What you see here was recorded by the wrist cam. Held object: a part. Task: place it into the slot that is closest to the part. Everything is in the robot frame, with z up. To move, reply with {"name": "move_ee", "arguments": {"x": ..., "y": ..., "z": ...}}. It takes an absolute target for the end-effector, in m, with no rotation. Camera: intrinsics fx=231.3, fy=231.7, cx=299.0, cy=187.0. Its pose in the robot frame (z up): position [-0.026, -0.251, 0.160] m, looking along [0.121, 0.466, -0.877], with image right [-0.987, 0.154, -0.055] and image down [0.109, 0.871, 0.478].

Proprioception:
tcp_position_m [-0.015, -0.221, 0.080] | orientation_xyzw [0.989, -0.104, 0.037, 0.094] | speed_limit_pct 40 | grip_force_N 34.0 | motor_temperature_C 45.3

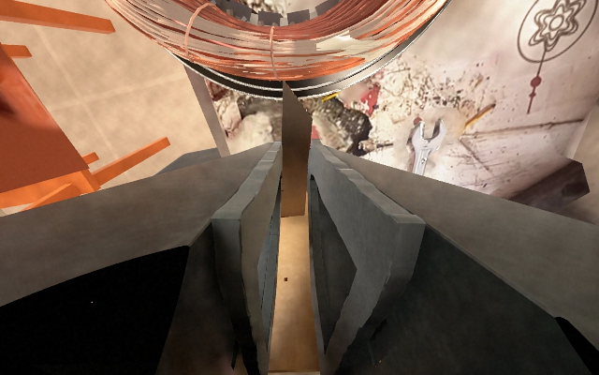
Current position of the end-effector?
[-0.015, -0.221, 0.080]

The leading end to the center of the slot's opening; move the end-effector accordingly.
{"name": "move_ee", "arguments": {"x": -0.012, "y": -0.218, "z": 0.076}}
